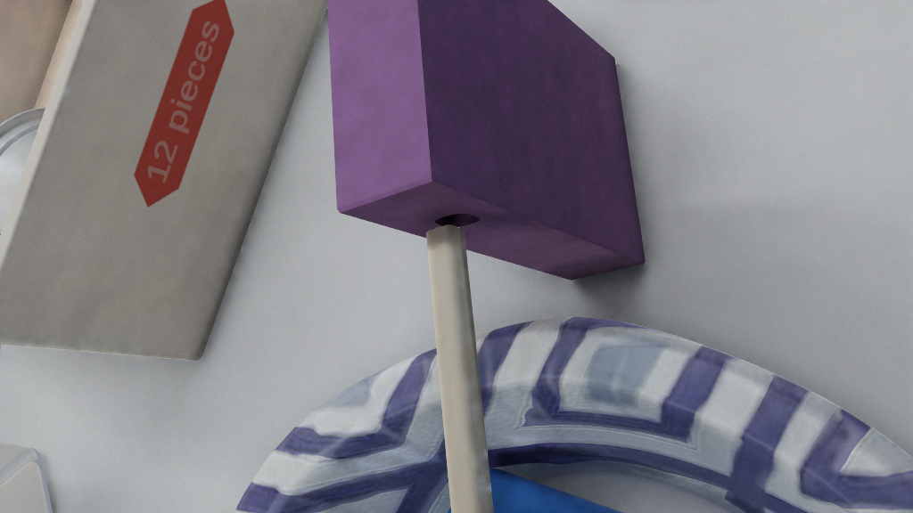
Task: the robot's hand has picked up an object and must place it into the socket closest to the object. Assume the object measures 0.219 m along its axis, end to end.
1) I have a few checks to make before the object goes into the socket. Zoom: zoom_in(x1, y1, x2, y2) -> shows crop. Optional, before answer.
zoom_in(320, 180, 590, 450)
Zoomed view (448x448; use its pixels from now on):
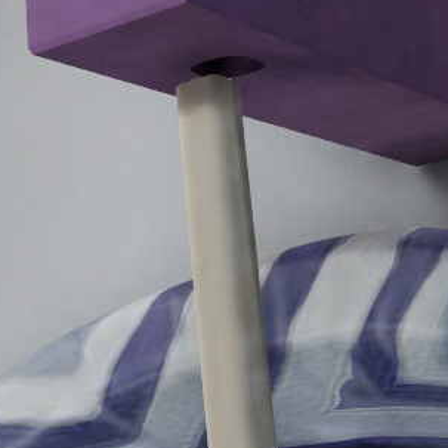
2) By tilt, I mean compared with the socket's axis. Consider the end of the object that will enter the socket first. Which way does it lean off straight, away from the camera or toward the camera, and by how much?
Away from the camera, 3°
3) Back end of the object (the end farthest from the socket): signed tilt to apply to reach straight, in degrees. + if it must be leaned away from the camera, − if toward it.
3°
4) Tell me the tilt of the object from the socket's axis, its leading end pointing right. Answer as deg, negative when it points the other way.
-1
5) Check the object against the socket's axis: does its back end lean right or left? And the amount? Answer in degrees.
1° right
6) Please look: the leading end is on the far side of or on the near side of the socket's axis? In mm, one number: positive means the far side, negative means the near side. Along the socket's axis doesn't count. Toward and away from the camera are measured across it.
-3.3
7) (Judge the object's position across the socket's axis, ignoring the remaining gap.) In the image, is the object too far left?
Yes
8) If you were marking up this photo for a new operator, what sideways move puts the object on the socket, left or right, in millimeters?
Right, 1.9 mm
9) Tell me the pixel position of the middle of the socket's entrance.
(227, 67)
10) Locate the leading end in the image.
(207, 84)
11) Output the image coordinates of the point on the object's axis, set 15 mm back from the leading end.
(223, 249)
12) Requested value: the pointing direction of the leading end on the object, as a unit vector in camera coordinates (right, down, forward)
[-0.10, -0.95, 0.30]
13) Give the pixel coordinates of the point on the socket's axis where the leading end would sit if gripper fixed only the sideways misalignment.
(229, 92)
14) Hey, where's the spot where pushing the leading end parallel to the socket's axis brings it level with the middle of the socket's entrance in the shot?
(205, 58)
